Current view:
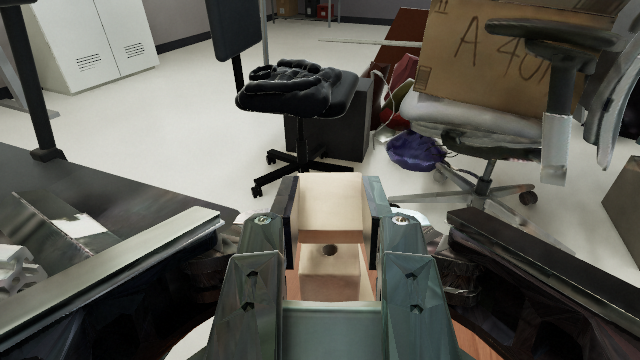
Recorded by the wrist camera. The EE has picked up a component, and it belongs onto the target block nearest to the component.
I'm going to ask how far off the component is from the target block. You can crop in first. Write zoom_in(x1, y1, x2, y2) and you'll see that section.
zoom_in(240, 150, 400, 310)
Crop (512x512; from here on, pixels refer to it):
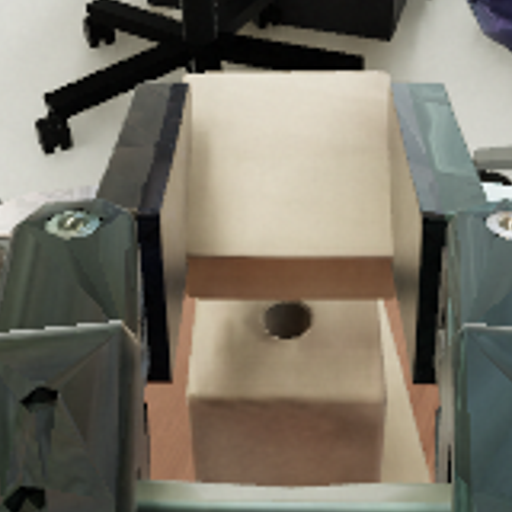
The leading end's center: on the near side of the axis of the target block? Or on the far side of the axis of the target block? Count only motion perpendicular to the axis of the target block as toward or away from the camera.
Far side
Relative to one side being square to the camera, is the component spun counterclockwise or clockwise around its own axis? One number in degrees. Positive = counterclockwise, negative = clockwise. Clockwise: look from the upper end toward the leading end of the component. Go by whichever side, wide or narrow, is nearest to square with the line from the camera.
1
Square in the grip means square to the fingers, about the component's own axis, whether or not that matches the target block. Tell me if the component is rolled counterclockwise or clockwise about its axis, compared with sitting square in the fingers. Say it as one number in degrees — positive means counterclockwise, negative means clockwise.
1
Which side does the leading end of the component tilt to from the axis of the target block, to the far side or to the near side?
Far side
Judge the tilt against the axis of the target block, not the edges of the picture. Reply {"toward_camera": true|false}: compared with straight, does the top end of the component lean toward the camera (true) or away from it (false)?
{"toward_camera": true}
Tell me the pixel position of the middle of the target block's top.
(287, 317)
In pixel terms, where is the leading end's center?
(287, 208)
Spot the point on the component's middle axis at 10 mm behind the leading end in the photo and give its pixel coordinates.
(287, 174)
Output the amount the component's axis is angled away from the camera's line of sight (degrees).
28°
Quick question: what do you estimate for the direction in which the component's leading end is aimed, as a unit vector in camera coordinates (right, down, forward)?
[0.02, 0.56, 0.83]
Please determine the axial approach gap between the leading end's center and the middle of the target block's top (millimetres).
21.3 mm
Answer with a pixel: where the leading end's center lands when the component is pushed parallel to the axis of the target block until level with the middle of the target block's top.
(286, 309)
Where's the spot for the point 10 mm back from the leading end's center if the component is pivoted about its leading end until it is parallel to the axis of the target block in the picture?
(288, 154)
